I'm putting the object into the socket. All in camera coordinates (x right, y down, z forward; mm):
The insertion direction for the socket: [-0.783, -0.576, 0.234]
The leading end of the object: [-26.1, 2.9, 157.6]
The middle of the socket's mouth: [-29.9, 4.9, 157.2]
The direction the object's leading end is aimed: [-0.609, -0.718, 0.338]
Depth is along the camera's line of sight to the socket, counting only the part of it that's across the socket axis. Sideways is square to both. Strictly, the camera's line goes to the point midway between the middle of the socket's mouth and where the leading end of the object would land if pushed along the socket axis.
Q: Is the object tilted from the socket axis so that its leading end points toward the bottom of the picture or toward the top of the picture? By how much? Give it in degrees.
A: 13° up

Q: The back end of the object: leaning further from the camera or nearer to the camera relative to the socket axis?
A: nearer

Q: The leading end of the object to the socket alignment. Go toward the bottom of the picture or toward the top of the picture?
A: down

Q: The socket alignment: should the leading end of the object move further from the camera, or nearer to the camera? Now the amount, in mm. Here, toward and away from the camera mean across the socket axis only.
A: 0.3 mm nearer
